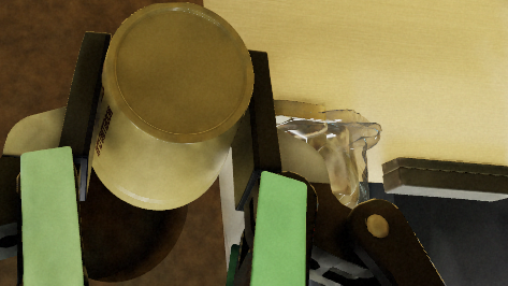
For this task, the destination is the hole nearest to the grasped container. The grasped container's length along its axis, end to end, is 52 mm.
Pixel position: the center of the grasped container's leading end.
(157,132)
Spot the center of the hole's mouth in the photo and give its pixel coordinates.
(118,190)
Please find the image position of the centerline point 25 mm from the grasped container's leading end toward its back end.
(167,103)
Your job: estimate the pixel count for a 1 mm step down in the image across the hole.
3.2
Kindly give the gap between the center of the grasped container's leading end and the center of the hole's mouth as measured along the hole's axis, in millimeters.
17.4
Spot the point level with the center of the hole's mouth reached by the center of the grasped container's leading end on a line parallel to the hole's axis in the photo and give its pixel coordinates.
(139,140)
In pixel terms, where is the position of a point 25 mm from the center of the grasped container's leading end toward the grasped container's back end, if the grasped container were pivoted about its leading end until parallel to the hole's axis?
(190,117)
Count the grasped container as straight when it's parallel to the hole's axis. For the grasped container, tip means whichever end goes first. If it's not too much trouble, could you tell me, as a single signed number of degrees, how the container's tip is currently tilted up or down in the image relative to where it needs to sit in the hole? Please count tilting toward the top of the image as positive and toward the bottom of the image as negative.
-13°
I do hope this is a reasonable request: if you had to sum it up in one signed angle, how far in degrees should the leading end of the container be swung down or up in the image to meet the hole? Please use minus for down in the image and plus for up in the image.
+13°
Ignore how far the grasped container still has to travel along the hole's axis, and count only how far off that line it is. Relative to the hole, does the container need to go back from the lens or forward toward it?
Forward toward the lens, 12.0 mm.
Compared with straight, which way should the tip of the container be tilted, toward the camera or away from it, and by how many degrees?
Toward the camera, 11°
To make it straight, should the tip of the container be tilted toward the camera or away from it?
The tip should be tilted 11° toward the camera.
